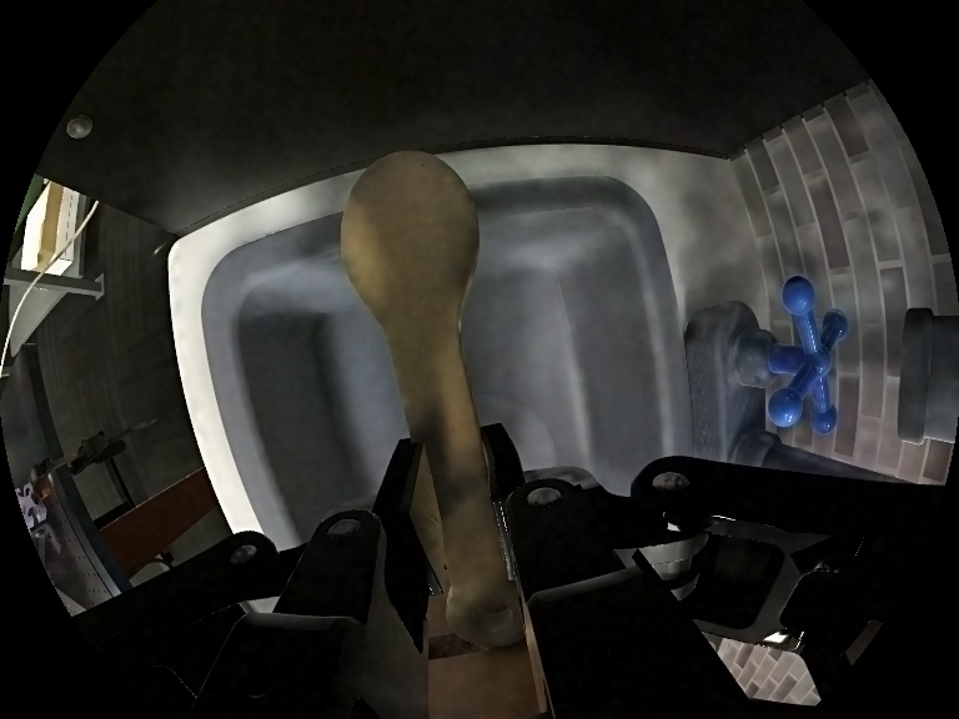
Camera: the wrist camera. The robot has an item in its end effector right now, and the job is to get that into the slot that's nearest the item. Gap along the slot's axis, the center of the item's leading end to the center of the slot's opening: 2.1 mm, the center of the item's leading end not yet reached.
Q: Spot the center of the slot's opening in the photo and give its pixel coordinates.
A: [457, 643]
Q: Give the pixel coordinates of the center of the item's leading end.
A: [501, 637]
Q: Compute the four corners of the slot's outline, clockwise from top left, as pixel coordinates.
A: [417, 638], [496, 624], [501, 646], [416, 661]
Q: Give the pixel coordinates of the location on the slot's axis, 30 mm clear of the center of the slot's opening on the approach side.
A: [431, 586]
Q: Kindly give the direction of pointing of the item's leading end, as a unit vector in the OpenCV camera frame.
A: [0.21, 0.98, -0.07]
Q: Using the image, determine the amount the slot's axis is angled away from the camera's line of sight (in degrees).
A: 40
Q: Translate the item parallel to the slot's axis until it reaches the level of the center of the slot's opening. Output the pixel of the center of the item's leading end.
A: [502, 641]
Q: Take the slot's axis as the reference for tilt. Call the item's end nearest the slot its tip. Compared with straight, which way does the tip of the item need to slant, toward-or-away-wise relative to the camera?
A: Away from the camera
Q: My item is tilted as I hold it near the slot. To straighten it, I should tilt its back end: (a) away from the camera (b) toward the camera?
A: b
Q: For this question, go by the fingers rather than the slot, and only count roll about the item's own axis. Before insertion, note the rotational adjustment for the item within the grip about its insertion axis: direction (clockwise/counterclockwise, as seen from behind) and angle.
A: Counterclockwise, 5°
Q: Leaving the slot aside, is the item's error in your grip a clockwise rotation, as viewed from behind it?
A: Yes
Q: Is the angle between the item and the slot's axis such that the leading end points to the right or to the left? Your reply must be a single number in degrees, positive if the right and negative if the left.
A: -3
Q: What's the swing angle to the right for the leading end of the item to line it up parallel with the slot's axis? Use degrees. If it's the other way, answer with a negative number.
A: 3
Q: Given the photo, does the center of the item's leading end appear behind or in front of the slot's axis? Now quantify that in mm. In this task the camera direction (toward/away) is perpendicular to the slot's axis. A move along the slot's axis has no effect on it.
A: 5.6 mm in front
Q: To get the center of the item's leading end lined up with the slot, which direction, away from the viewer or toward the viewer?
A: Away
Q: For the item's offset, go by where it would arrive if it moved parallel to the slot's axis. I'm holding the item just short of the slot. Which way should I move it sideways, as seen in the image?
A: Left.
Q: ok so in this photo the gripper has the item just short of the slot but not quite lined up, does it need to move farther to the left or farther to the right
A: farther to the left
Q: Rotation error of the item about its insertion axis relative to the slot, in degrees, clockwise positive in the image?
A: +6
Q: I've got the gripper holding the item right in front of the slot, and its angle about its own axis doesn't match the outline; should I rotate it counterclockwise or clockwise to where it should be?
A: Rotate it 6° counterclockwise.
